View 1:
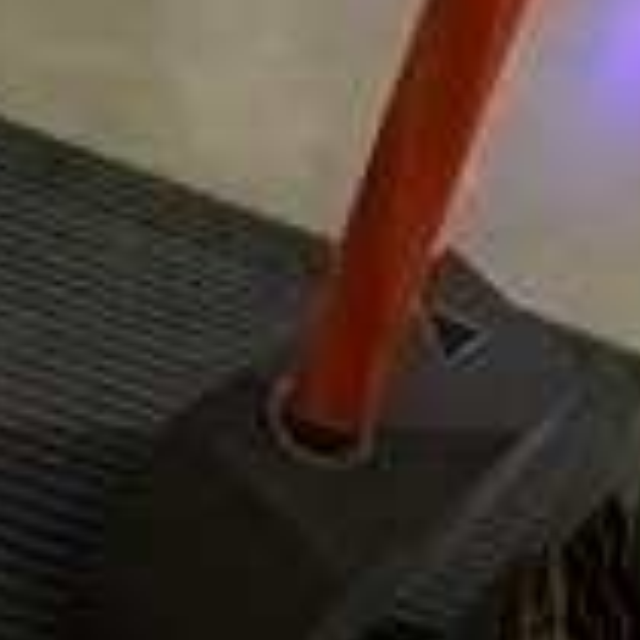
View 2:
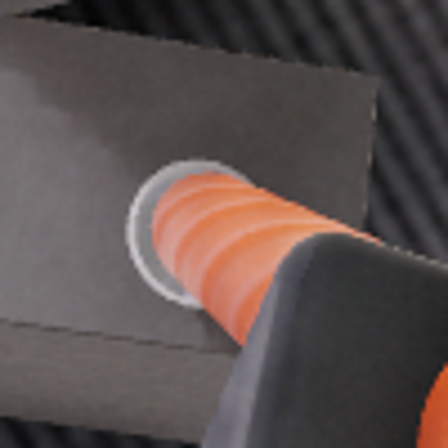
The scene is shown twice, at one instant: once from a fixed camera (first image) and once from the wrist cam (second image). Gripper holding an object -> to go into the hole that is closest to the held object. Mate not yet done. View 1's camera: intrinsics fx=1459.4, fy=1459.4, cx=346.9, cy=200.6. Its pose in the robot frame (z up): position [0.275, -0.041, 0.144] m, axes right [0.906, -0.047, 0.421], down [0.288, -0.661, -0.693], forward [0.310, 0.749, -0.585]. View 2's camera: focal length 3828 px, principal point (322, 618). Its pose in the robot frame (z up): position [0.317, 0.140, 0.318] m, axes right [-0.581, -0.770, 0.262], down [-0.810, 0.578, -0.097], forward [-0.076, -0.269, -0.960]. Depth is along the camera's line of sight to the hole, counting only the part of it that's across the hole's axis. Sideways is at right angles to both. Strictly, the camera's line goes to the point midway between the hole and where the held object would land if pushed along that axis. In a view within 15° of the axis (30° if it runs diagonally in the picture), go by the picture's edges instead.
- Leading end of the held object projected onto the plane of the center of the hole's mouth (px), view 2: (202, 235)
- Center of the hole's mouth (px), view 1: (321, 419)
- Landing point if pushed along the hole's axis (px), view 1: (319, 418)
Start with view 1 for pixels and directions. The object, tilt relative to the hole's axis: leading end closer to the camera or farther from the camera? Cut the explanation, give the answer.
Closer
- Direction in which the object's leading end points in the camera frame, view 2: [-0.09, -0.14, 0.99]
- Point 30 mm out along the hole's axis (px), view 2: (303, 147)
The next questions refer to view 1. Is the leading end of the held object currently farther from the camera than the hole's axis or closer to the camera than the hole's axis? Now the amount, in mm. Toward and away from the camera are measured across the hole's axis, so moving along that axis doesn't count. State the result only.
0 mm
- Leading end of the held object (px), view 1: (327, 406)
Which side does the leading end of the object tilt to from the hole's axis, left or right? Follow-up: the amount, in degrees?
12° right
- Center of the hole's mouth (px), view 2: (200, 233)
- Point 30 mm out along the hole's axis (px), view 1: (461, 212)
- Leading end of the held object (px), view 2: (209, 230)
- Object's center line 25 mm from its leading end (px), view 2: (232, 246)
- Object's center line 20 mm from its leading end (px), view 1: (391, 231)
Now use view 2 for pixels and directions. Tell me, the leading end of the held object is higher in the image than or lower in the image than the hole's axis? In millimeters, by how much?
0 mm
